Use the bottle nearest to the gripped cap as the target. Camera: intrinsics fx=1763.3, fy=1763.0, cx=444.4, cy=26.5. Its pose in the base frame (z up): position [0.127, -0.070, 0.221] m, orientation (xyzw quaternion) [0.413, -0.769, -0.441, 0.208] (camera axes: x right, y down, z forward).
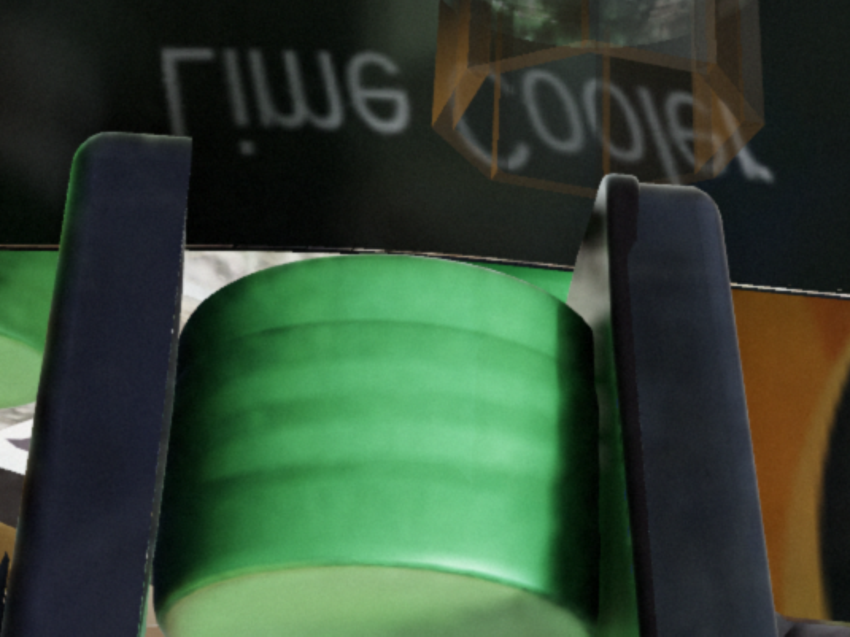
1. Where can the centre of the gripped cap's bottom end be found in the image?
[393, 347]
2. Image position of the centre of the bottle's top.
[596, 126]
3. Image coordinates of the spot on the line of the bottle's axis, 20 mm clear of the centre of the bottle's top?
[596, 429]
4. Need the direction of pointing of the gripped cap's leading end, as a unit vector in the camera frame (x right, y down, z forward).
[0.03, -0.81, 0.59]
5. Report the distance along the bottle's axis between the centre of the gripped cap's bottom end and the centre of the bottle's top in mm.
15.0 mm
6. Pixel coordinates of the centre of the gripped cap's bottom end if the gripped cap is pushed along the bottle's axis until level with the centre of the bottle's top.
[407, 128]
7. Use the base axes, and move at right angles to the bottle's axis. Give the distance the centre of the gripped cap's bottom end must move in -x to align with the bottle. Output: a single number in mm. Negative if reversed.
6.0
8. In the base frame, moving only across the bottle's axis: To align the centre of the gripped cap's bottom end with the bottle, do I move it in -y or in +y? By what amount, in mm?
-y, 10.7 mm
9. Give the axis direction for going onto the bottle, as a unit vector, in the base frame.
[0.00, 0.00, -1.00]
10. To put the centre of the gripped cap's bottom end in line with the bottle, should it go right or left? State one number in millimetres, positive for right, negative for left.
12.2
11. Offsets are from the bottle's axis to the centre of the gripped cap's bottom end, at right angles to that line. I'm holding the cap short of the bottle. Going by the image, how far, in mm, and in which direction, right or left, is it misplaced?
12.2 mm, left
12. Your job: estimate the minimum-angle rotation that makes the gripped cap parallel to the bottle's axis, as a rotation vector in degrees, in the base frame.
[-3, -3, 0]
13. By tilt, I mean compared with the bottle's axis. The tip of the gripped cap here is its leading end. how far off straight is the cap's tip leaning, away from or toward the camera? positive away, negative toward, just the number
+5°
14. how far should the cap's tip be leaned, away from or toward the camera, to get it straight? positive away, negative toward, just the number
-5°
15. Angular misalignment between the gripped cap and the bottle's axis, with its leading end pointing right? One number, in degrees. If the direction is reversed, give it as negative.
-1
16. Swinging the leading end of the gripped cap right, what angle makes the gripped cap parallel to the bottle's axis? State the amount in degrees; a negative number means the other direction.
1
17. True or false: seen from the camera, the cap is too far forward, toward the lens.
False
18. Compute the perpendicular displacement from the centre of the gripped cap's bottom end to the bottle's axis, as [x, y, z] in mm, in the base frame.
[-6.0, -10.7, 0.0]
